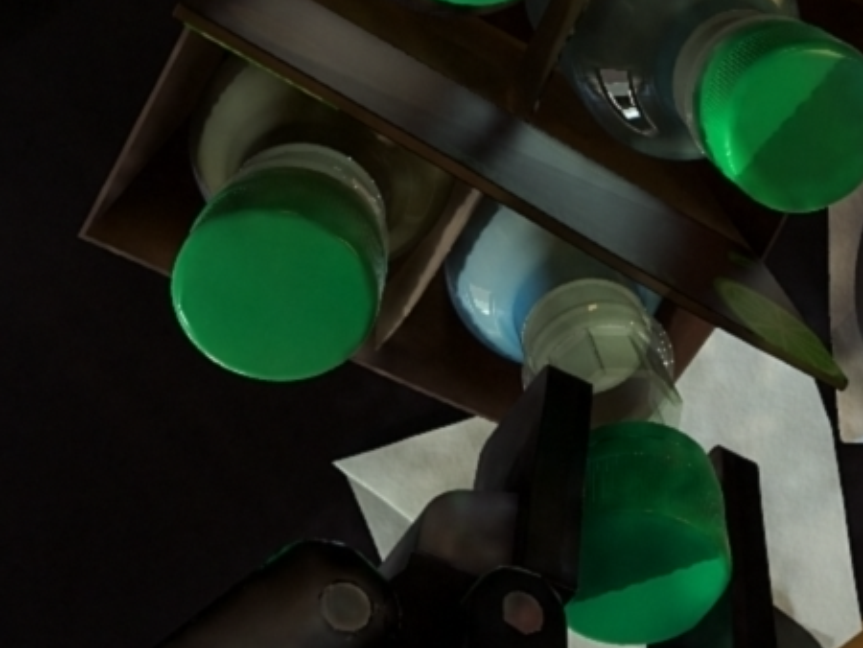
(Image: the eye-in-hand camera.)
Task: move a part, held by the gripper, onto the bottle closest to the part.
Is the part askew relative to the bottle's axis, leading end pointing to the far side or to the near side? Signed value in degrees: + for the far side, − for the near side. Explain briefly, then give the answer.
Leading end at (630, 488)
10 mm back along its center line: (633, 537)
If it were straight, that would be at (644, 529)
The difference has a component of 4.2 px to the far side
At about 5.81 px/mm, that's 4.2 / 5.81 = 0.7 mm
Its back end leans asin(0.7 / 10) = 4° that way, so its leading end points to the near side
So: -4
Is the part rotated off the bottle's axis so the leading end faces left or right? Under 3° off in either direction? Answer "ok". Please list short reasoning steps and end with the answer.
Leading end at (630, 488)
10 mm back along its center line: (633, 537)
If it were straight, that would be at (644, 529)
The difference has a component of 12.9 px left
At about 7.38 px/mm, that's 12.9 / 7.38 = 1.7 mm
Its back end leans asin(1.7 / 10) = 10° that way, so its leading end points right
So: right
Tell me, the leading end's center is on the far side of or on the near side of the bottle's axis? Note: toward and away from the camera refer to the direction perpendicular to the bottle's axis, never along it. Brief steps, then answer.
Leading end at (630, 488), bottle at (619, 424)
Gap along the axis ≈ 11.3 mm
Pushed straight on, it lands at (616, 447)
Its miss has a component of 20.4 px to the far side
Scale that way ≈ 5.43 px/mm
Offset = 20.4 / 5.43 = 3.8 mm
So: far side
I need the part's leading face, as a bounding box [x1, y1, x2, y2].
[543, 419, 715, 551]
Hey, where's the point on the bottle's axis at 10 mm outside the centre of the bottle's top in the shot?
(631, 459)
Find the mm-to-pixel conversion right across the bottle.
6.5
